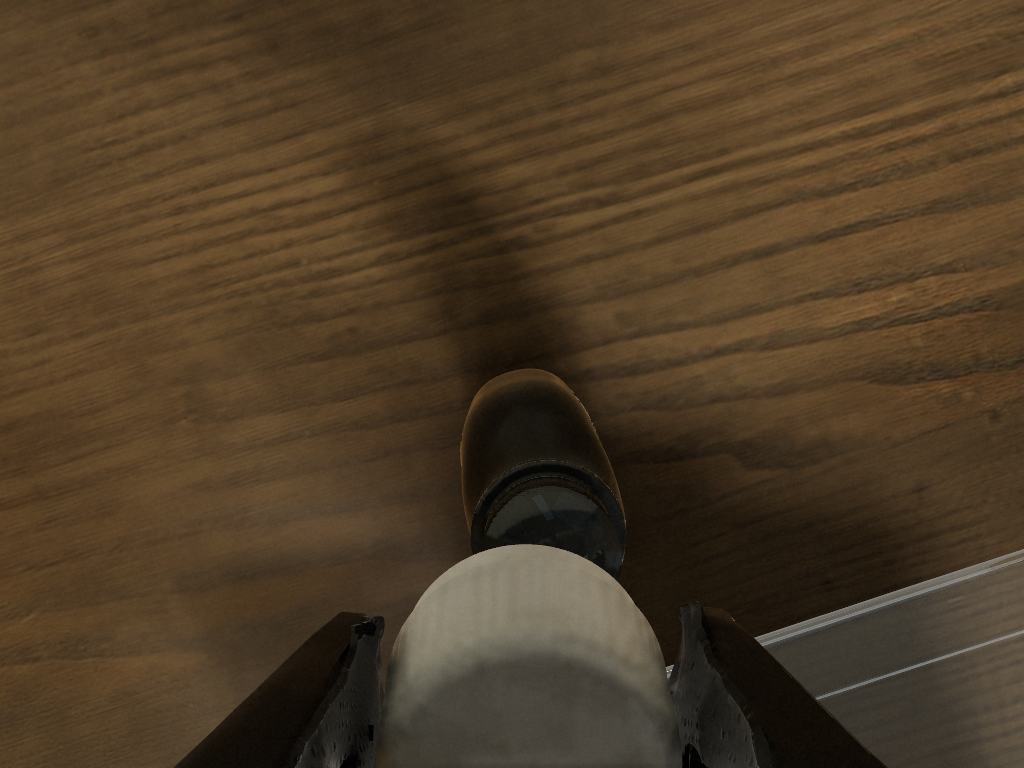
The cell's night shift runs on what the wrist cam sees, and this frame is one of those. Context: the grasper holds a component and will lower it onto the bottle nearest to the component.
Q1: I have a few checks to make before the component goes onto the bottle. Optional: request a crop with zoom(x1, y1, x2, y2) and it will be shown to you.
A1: zoom(300, 288, 780, 768)
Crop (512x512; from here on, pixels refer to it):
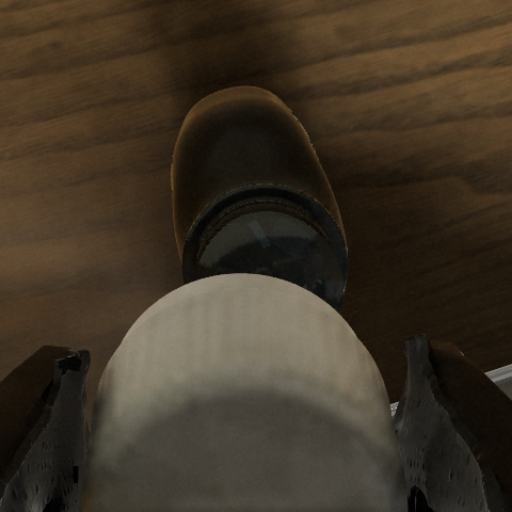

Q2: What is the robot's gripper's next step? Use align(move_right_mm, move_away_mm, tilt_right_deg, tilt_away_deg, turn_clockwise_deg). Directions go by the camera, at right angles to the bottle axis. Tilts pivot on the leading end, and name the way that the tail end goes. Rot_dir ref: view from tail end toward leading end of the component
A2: align(5.0, 2.2, 0, -8, 0)

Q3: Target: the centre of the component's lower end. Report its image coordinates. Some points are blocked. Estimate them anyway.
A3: [240, 394]

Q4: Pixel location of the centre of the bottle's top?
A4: [268, 289]

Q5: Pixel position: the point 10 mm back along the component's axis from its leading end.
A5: [242, 447]

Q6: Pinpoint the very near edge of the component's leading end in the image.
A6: [228, 271]

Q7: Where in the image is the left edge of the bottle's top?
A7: [193, 296]

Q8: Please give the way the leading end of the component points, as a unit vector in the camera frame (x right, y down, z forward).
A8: [0.00, -0.22, 0.98]

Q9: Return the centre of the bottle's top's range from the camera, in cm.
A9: 15.1 cm

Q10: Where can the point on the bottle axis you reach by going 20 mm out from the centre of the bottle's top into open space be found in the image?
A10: [274, 330]

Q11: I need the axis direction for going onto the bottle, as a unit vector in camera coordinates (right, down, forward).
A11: [0.00, -0.08, 1.00]

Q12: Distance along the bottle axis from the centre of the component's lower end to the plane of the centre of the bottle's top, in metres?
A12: 0.0463 m

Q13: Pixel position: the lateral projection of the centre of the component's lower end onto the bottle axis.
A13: [287, 409]

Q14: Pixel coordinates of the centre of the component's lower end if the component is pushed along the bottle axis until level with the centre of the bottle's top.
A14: [236, 279]

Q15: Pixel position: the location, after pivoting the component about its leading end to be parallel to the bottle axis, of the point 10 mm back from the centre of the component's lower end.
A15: [241, 434]
